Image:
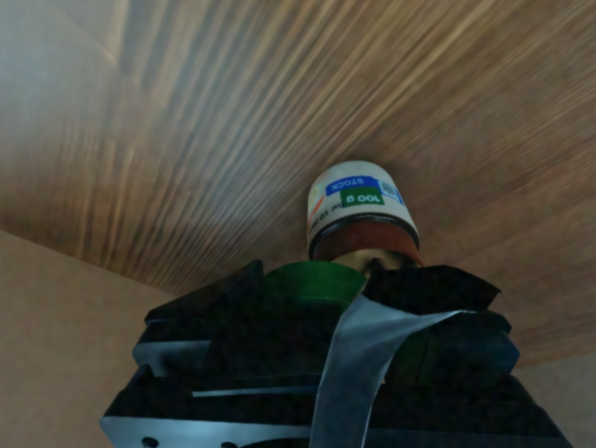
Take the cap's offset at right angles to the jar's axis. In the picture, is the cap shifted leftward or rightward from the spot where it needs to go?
It's shifted leftward.
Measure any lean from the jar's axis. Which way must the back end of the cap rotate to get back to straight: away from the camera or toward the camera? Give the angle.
Away from the camera, 5°
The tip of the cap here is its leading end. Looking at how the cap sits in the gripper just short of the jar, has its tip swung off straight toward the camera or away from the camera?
Its tip has swung 5° away from the camera.
